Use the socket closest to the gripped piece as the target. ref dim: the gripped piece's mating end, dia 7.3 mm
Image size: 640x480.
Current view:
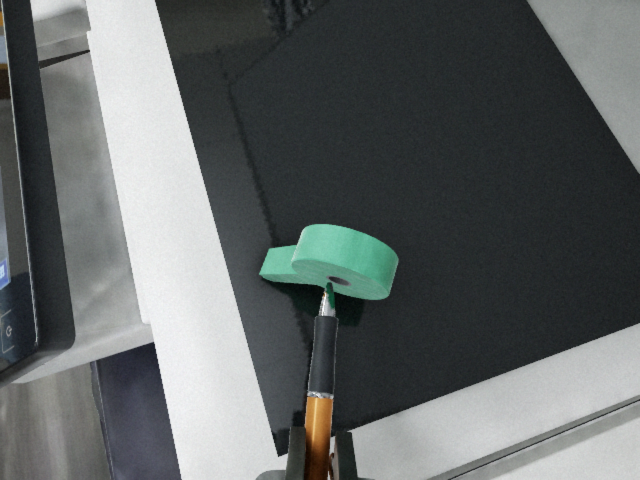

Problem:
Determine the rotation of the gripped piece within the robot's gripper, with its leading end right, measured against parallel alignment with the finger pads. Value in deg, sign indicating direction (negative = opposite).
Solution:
1

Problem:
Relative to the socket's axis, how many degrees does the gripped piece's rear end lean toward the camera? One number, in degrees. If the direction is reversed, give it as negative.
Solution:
1

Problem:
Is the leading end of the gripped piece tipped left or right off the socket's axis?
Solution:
Left

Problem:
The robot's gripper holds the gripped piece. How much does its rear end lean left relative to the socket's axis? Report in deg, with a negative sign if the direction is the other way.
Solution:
-13

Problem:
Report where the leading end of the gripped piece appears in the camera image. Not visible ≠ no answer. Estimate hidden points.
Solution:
[329, 282]

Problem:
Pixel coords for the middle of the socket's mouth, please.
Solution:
[338, 280]

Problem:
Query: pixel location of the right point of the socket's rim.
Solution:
[349, 284]

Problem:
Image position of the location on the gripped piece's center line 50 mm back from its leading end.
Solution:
[321, 385]

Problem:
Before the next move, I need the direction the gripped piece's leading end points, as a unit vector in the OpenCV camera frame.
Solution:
[0.09, -0.93, 0.36]

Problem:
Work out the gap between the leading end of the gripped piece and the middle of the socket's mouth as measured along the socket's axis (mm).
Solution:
2.4 mm

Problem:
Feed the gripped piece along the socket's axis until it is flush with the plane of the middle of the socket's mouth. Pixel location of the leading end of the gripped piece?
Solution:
[331, 278]

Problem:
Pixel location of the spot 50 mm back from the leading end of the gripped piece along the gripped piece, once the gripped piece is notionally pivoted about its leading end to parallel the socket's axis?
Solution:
[297, 380]
